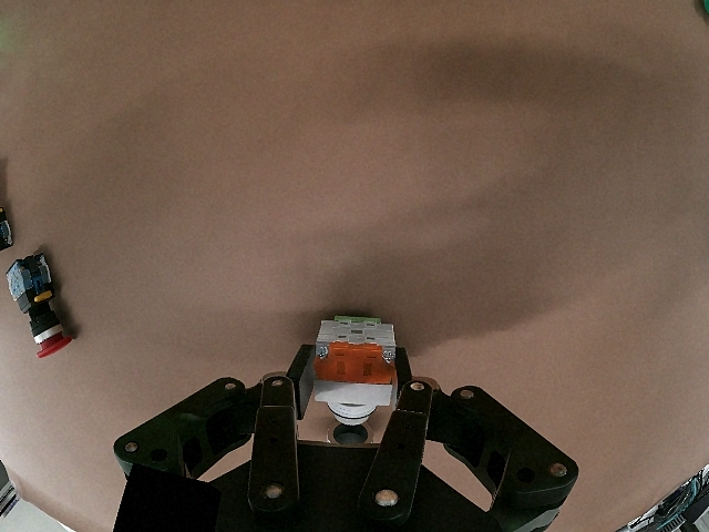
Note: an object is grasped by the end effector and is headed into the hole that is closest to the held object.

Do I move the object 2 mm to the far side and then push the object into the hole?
Not yet. Swing the object's rear end 4 degrees to the far side, pivoting on its leading end. Then make that move, and guide it straight in.

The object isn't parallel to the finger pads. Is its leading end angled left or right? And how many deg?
3 degrees left
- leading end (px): (351, 411)
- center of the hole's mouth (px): (350, 434)
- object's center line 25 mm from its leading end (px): (353, 379)
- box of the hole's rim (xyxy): [332, 422, 368, 446]
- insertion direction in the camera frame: [-0.04, 0.96, 0.29]
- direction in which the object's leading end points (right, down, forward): [-0.05, 0.93, 0.36]
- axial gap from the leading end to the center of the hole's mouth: 21 mm
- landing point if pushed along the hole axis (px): (350, 436)
